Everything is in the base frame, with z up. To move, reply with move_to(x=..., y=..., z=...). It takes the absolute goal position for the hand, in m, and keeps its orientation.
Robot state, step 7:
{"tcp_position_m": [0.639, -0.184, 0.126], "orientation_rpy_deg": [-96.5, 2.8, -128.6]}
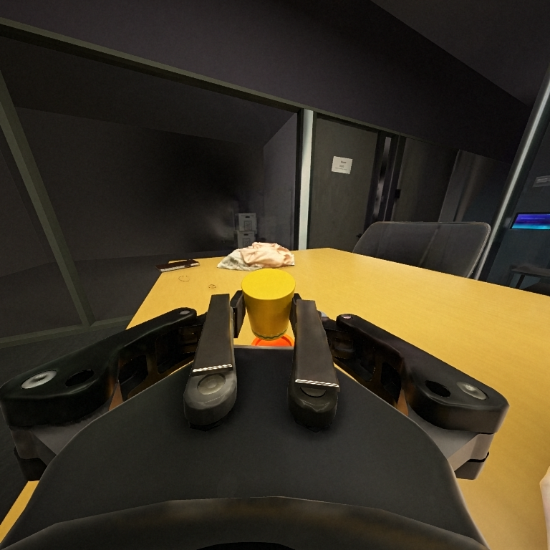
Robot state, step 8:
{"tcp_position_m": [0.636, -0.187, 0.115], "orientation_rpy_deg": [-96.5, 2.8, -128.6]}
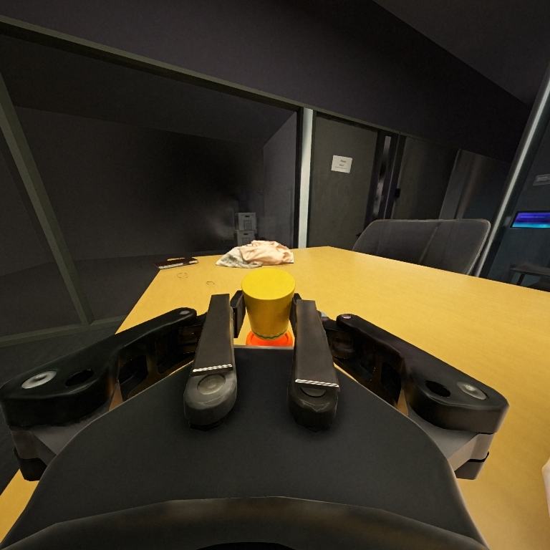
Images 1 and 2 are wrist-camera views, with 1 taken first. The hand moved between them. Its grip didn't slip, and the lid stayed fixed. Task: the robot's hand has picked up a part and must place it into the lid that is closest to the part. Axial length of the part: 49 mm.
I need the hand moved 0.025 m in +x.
move_to(x=0.661, y=-0.187, z=0.115)
